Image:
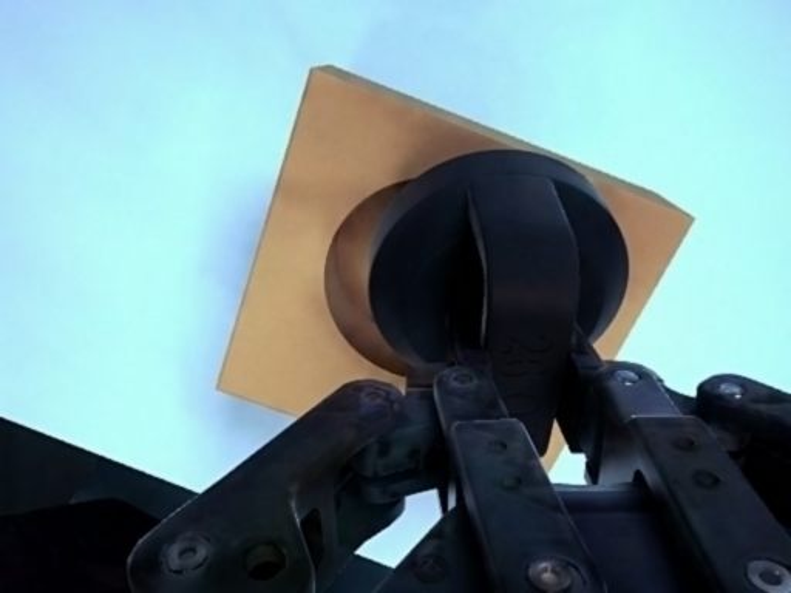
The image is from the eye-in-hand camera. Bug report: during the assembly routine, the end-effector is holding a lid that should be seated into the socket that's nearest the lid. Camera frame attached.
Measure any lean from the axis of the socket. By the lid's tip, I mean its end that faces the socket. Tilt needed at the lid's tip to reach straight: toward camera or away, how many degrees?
Away, 15.6°
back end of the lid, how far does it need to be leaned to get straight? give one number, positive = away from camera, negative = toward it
-15.6°
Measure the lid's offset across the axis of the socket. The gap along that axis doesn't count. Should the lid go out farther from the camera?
Yes
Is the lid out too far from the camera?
No
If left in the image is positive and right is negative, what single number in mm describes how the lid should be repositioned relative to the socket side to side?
+20 mm
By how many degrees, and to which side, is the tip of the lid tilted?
2.1° to the left
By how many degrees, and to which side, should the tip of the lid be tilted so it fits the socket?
2.1° to the right
